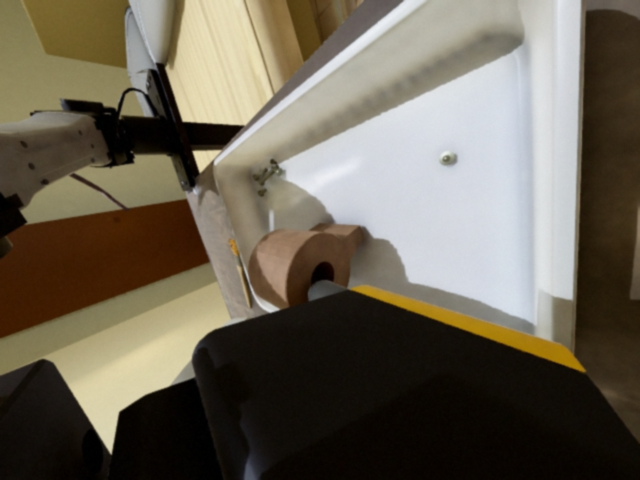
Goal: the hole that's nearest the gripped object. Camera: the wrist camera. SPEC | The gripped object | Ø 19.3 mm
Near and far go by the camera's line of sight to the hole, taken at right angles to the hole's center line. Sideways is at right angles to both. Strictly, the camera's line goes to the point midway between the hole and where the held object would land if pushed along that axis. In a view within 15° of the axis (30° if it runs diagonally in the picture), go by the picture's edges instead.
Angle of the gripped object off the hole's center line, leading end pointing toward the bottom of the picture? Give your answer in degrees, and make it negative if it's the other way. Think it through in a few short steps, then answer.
Leading end at [316, 291]
10 mm back along its center line: [326, 297]
If it were straight, that would be at [329, 296]
The difference has a component of 2.2 px toward the bottom of the picture
At about 1.9 px/mm, that's 2.2 / 1.9 = 1.2 mm
Its rear end leans asin(1.2 / 10) = 7° that way, so its leading end points toward the top of the picture
Final answer: -7

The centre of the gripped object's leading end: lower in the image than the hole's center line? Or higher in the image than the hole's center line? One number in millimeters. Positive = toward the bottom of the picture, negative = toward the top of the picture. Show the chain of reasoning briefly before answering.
Leading end at [316, 291], hole at [323, 278]
Gap along the axis ≈ 1.3 mm
Pushed straight in, it lands at [315, 290]
Its miss has a component of 14.8 px toward the bottom of the picture
Scale that way ≈ 1.72 px/mm
Offset = 14.8 / 1.72 = 8.6 mm
Final answer: 8.6

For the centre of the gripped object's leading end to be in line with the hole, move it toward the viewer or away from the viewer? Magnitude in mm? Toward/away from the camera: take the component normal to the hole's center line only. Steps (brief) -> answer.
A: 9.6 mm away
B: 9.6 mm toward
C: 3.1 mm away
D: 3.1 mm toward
Leading end at [316, 291], hole at [323, 278]
Gap along the axis ≈ 1.3 mm
Pushed straight in, it lands at [315, 290]
Its miss has a component of 3.5 px toward the viewer
Scale that way ≈ 1.13 px/mm
Offset = 3.5 / 1.13 = 3.1 mm
Final answer: C

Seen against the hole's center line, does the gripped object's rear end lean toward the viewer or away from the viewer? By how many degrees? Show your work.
If it were straight, the gripped object would be seen about 48° from end-on
It's seen about 37° from end-on
Its rear end leans 48 - 37 = 11° toward the viewer, so its leading end points away from the viewer
Final answer: 11° toward

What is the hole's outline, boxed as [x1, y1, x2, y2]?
[311, 261, 334, 294]

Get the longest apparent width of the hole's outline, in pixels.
34

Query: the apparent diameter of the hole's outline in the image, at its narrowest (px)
22

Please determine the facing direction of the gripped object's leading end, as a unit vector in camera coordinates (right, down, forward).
[-0.52, -0.12, 0.84]
